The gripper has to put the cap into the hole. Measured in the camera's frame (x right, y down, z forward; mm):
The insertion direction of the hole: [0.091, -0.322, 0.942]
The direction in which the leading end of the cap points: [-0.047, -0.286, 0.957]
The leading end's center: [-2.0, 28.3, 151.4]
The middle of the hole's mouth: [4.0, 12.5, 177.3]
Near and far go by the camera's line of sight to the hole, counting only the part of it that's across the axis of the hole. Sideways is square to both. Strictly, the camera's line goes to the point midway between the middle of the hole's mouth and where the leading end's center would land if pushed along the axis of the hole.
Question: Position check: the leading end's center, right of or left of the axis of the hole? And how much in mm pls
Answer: left, 2 mm

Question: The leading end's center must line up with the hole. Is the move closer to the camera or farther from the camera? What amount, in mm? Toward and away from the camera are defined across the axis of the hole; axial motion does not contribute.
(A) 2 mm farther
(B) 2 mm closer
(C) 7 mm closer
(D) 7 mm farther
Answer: C

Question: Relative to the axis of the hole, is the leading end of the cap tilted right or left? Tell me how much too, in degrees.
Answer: left, 7 degrees

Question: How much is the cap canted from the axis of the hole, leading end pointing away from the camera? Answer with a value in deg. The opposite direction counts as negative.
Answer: +4
